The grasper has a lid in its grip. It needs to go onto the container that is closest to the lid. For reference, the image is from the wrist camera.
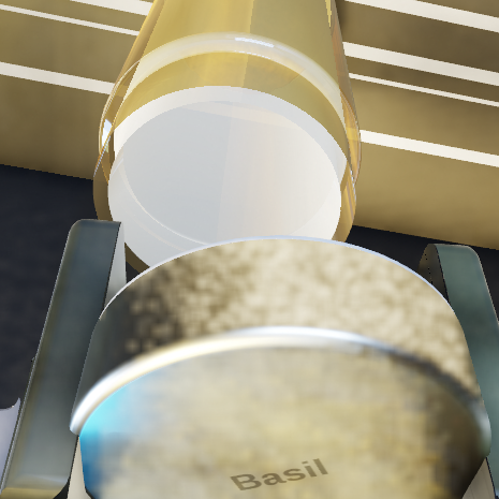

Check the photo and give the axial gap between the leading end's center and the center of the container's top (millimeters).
39 mm

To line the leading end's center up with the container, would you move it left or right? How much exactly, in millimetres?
Left, 8 mm

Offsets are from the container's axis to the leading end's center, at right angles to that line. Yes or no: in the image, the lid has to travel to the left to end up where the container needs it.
Yes

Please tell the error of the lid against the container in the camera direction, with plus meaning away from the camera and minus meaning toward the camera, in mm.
+4 mm

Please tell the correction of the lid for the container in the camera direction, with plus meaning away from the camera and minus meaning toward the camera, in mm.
-4 mm

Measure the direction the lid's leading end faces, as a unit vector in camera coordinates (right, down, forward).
[0.00, -0.64, 0.76]

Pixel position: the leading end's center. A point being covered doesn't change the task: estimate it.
(277, 370)

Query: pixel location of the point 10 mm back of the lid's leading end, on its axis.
(278, 446)

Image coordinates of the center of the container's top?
(229, 165)

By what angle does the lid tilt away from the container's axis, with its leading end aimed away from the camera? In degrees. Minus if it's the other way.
-4

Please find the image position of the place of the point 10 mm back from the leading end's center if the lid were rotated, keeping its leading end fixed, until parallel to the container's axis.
(276, 442)

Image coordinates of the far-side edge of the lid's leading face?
(265, 466)

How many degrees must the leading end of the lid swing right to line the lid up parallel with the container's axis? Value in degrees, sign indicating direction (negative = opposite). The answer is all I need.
1

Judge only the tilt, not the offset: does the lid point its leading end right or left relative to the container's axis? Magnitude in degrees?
Left, 1 degree

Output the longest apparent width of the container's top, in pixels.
258 px

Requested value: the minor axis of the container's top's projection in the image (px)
219 px
